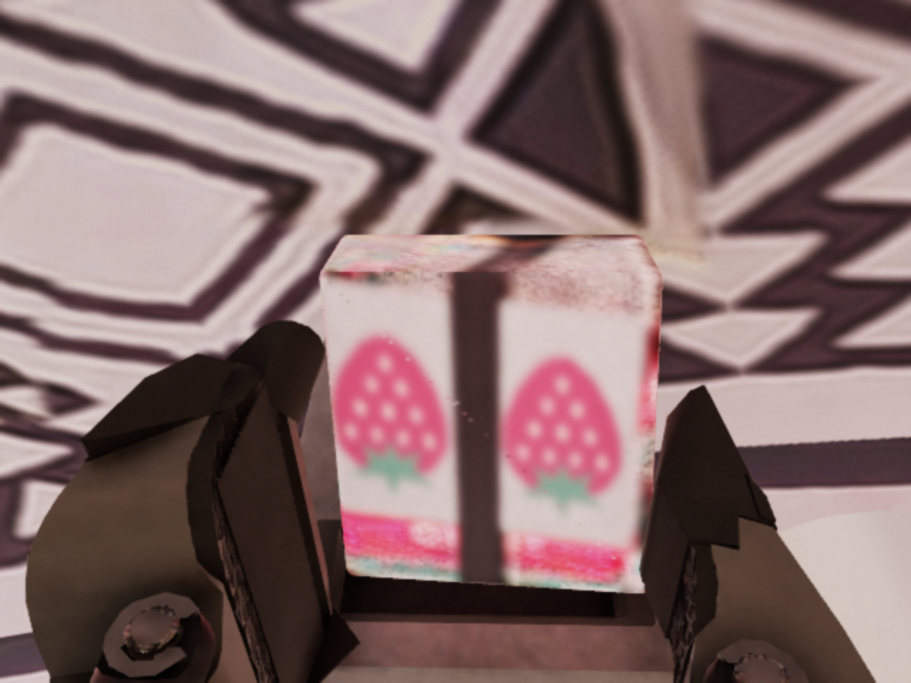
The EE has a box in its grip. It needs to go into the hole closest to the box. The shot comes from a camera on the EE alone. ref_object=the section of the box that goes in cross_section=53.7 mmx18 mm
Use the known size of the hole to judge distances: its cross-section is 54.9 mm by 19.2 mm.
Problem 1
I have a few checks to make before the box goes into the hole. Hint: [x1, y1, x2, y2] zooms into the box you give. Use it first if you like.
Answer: [270, 143, 810, 683]
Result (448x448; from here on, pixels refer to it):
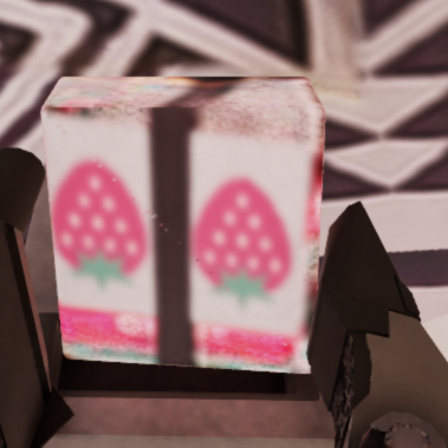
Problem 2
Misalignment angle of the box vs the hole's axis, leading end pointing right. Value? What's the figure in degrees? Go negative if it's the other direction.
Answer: -2.3
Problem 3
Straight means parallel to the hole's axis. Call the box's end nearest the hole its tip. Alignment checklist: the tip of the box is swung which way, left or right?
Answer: left
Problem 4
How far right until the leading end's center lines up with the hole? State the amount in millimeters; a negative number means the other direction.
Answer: -3.6
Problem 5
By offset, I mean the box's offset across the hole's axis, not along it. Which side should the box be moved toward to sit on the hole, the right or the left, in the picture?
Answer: left
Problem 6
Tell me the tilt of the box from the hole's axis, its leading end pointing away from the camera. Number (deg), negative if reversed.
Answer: -15.7
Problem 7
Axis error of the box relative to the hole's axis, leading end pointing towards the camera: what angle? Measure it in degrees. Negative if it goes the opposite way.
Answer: 15.7
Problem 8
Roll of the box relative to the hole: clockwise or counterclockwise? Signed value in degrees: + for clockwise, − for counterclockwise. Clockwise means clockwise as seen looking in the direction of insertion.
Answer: 1.6
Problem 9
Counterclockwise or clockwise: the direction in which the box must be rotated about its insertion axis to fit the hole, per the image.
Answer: counterclockwise
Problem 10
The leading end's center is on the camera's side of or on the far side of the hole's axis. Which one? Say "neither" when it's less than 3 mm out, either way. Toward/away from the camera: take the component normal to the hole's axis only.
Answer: neither
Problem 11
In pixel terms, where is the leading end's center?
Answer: [187, 340]
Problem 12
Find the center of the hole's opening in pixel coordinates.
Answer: [171, 354]
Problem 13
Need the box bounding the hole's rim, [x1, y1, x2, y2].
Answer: [45, 318, 297, 393]
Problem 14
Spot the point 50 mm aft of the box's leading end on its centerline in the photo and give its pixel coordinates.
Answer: [201, 132]
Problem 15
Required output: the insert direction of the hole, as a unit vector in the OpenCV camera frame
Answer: [0.02, 0.76, 0.64]
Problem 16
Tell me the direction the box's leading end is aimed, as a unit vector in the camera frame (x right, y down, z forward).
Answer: [-0.03, 0.91, 0.41]
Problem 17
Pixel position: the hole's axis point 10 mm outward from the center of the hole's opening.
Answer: [171, 327]
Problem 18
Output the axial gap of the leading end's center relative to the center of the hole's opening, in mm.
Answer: 5.6 mm
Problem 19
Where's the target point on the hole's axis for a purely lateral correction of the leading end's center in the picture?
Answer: [171, 339]
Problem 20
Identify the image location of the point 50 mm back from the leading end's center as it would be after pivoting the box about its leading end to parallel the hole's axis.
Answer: [191, 170]
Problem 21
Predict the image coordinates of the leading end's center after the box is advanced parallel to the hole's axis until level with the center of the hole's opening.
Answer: [187, 355]
